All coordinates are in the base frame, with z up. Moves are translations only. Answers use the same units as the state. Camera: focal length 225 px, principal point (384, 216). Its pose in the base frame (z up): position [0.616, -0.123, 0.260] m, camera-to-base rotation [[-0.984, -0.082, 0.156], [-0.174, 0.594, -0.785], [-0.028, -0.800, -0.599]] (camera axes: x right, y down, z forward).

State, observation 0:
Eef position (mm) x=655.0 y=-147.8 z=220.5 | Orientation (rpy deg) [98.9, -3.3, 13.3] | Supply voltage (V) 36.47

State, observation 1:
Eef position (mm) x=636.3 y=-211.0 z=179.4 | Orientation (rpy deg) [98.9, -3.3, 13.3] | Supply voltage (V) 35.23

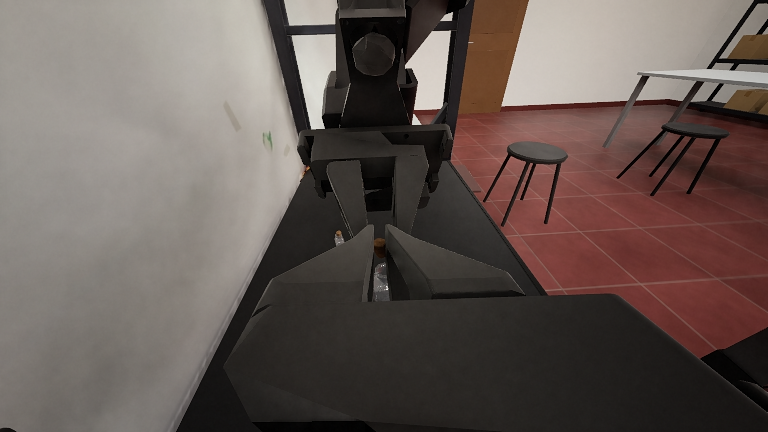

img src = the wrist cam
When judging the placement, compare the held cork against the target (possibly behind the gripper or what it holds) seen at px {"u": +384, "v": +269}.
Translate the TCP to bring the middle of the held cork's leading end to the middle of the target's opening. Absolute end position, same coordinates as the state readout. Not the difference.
x=633.9 y=-204.9 z=175.4

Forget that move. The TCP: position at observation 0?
x=655.0 y=-147.8 z=220.5
